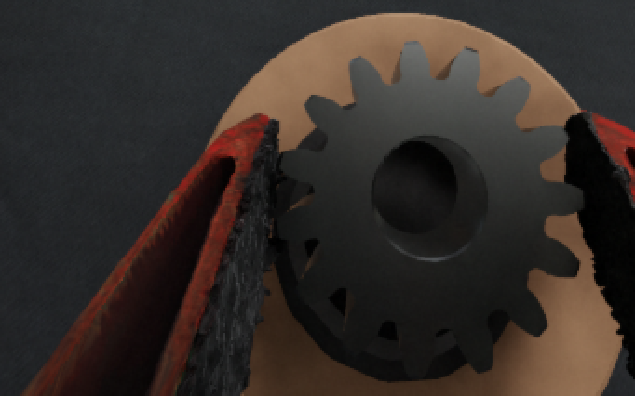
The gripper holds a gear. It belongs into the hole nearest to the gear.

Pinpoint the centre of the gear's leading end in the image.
(413, 185)
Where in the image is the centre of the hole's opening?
(398, 225)
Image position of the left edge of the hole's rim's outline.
(286, 224)
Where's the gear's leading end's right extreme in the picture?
(534, 184)
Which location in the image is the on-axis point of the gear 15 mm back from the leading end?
(422, 191)
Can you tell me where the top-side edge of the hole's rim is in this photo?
(395, 108)
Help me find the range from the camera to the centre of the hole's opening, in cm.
12.4 cm
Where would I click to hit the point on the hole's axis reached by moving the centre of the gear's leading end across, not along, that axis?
(393, 228)
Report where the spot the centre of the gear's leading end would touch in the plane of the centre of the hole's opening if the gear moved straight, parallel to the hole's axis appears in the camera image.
(416, 186)
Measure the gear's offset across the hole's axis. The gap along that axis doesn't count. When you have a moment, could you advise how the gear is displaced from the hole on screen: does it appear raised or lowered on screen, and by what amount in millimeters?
Raised, 6.8 mm
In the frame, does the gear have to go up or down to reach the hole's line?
It has to go down in the frame.
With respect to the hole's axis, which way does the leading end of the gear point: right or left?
left
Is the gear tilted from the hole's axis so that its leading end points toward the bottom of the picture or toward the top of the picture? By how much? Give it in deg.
up, 4.0°
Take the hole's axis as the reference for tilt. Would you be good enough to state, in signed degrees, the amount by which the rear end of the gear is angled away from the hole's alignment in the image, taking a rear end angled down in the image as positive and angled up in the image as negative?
+4.0°
